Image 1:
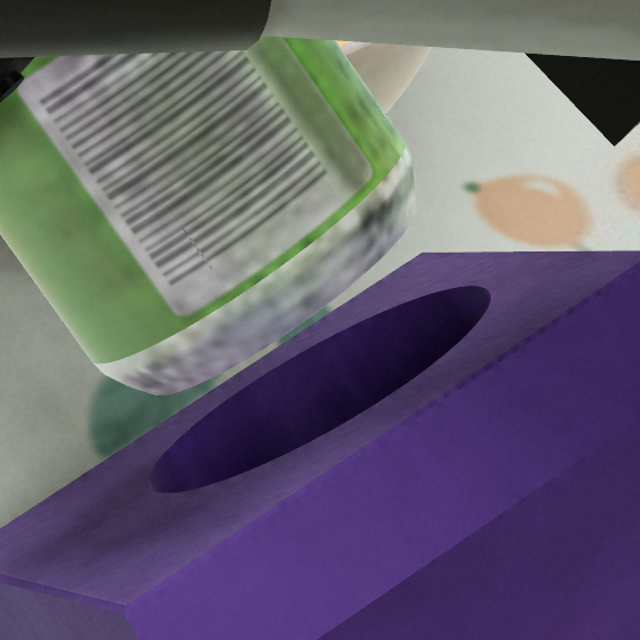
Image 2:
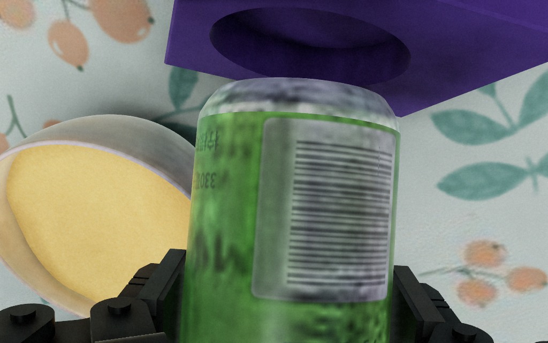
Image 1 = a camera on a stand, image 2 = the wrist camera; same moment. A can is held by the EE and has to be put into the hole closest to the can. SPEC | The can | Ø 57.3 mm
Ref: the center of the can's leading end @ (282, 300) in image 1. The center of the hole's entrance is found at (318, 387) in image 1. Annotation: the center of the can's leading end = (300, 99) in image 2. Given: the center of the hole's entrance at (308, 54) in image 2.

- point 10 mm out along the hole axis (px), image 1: (286, 331)
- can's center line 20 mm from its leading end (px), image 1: (206, 192)
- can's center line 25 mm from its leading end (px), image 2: (294, 186)
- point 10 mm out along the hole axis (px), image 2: (303, 86)
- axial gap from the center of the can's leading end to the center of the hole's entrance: 14.9 mm
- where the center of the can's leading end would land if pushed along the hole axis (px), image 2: (307, 50)
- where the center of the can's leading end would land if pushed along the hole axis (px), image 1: (330, 384)
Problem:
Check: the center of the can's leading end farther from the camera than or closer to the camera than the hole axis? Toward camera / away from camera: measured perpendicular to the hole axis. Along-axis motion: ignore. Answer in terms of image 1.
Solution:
closer
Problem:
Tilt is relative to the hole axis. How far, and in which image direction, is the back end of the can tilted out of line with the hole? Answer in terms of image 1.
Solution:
5° to the left
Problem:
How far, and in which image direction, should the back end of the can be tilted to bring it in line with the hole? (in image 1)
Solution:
5° to the right
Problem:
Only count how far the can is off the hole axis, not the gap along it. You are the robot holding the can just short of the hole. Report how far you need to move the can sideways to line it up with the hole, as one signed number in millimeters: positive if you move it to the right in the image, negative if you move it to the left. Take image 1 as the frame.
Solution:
-1.8 mm
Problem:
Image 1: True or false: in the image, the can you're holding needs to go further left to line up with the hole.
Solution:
True
